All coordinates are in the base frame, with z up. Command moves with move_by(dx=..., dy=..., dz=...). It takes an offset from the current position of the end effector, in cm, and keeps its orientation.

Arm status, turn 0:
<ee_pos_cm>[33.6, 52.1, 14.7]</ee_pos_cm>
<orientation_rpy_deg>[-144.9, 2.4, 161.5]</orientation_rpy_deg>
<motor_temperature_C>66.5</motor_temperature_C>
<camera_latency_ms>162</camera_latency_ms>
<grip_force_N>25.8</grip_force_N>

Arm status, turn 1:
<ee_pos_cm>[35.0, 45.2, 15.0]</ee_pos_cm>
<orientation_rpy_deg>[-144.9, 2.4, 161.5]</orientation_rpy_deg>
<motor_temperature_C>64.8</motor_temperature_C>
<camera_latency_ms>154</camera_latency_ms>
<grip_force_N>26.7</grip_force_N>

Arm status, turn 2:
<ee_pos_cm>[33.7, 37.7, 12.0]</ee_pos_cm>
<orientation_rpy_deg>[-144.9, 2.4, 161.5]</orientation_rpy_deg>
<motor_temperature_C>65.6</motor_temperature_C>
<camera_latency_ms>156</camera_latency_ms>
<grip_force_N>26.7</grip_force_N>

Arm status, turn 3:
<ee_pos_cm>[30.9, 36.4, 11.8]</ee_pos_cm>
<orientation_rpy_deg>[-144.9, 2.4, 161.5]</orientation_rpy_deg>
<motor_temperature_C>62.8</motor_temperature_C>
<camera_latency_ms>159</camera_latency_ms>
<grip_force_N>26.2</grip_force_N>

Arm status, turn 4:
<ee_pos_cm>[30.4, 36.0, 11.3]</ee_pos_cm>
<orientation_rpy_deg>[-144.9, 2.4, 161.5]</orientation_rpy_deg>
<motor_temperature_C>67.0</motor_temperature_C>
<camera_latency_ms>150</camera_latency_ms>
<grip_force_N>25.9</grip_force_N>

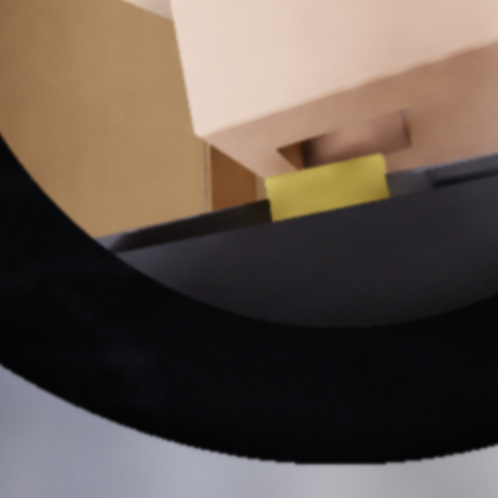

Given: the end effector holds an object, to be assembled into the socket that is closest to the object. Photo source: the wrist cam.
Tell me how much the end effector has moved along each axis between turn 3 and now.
[-0.5, -0.4, -0.5]

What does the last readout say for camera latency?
150 ms

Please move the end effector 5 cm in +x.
move_by(dx=5.0, dy=0.0, dz=0.0)
